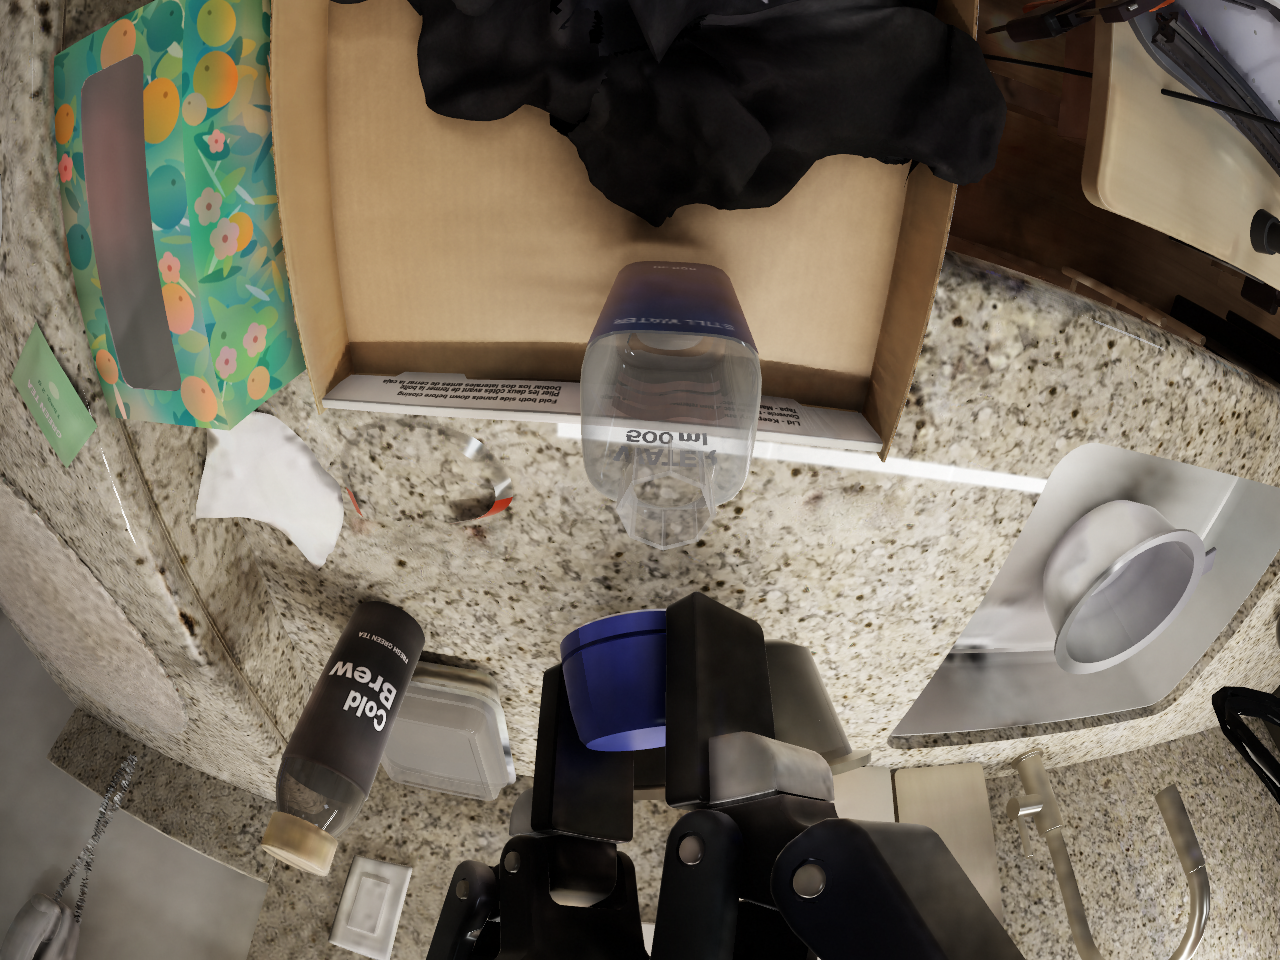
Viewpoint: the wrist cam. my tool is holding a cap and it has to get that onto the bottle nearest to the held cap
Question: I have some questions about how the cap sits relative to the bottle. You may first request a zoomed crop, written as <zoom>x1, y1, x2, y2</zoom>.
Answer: <zoom>460, 410, 880, 830</zoom>
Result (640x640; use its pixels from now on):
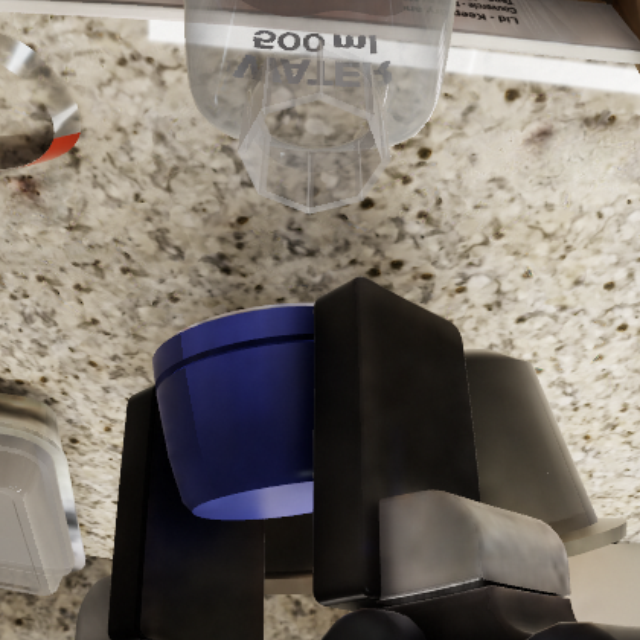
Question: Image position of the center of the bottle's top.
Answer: (314, 156)
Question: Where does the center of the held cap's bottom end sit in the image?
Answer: (268, 346)
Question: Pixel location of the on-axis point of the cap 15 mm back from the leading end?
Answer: (283, 453)
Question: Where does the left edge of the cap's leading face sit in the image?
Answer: (150, 359)
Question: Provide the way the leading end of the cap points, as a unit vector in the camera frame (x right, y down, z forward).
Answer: [-0.13, -0.81, 0.58]
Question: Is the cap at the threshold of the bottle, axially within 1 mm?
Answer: No
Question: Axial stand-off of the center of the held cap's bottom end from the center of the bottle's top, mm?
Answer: 42 mm
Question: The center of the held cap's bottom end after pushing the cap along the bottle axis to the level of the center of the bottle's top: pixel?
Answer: (281, 158)
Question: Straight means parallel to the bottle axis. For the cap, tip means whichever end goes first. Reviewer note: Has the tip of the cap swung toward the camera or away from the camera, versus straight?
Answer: The tip has swung 20° toward the camera.
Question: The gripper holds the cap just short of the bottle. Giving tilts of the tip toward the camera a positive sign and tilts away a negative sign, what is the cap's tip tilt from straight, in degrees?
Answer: +20°
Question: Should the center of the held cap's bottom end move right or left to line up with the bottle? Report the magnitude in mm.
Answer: 6 mm right
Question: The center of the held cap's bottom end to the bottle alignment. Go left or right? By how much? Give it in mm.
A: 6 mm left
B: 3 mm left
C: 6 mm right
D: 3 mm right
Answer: C
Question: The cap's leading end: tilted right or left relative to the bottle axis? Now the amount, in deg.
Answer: 11° left
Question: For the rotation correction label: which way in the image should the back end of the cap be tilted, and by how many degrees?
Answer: Left, 11°
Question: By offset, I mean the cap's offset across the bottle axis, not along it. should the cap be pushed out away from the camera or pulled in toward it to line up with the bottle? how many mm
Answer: pulled in toward the camera, 1 mm
